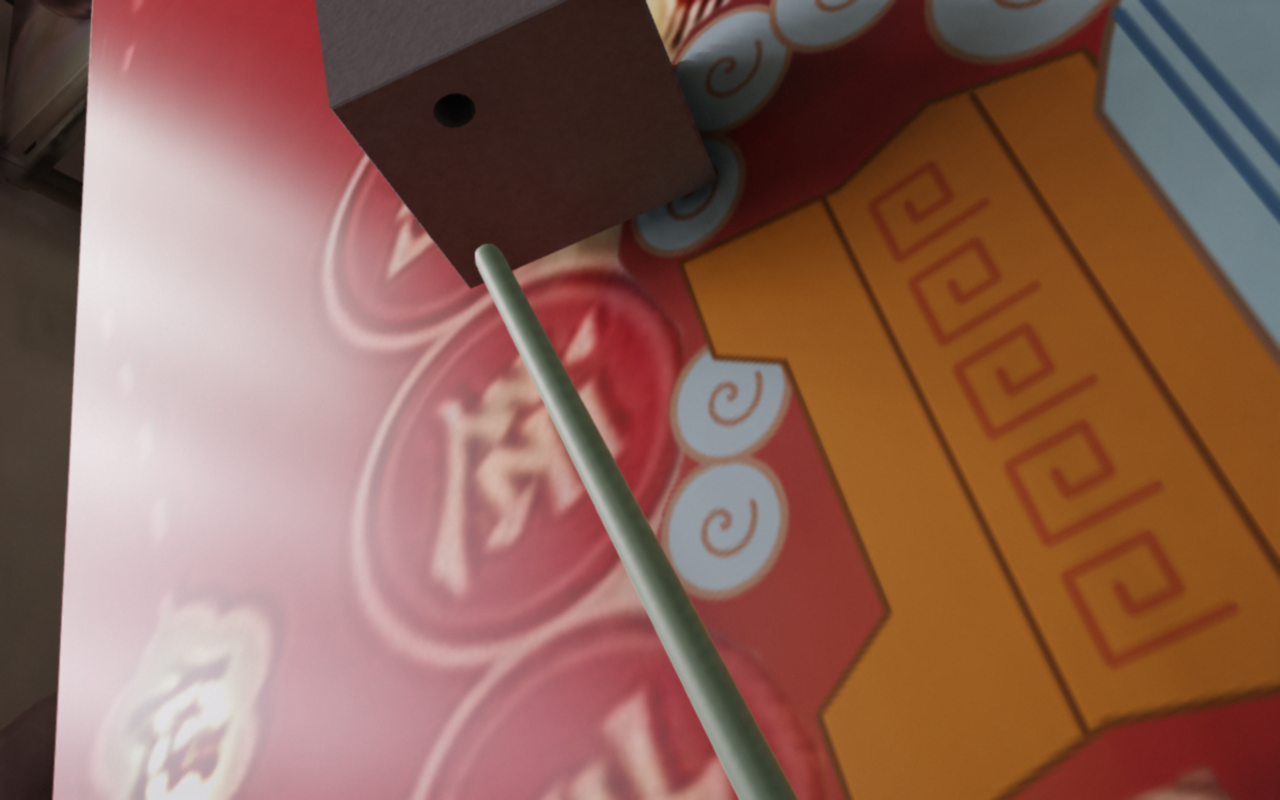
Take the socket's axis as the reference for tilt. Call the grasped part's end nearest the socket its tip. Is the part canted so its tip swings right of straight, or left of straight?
Left
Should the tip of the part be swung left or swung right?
It should be swung right.
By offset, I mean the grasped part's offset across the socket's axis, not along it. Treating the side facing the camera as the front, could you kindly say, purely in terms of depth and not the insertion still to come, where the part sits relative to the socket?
In front of it
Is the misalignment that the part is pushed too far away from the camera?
No
